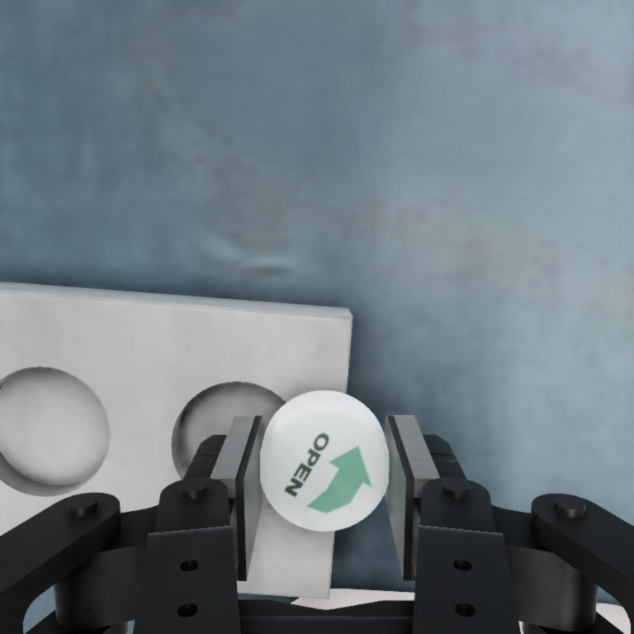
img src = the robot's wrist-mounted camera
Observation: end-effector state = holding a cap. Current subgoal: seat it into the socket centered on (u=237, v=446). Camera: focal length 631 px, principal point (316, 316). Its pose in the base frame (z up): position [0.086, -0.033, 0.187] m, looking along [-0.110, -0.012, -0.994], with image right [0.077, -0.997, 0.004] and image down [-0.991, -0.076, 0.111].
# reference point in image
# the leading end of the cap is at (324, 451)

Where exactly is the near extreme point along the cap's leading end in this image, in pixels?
(334, 390)
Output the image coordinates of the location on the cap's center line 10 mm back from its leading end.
(324, 463)
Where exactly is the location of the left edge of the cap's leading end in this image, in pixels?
(263, 440)
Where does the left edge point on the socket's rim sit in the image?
(171, 436)
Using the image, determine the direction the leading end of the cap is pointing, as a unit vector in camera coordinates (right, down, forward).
[0.01, -0.09, 1.00]
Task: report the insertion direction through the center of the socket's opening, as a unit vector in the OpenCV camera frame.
[0.00, -0.11, 0.99]
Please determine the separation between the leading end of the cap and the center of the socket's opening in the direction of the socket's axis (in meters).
0.0047 m
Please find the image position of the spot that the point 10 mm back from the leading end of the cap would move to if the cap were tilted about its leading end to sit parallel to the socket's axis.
(324, 464)
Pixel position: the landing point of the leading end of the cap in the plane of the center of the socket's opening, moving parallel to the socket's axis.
(323, 445)
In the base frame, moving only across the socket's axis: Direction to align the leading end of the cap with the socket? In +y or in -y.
+y
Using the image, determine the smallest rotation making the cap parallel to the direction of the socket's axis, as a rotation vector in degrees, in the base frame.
[1, -1, 0]
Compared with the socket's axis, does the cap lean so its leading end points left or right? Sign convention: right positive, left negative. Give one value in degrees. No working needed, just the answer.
+0.8
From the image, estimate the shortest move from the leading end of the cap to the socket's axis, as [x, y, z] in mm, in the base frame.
[-2.1, 22.9, 0.0]
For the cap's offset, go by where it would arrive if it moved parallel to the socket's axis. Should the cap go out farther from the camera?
Yes
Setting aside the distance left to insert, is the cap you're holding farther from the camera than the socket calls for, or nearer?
Nearer
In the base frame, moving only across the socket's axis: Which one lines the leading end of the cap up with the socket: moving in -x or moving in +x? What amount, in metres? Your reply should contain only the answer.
-x, 0.0021 m
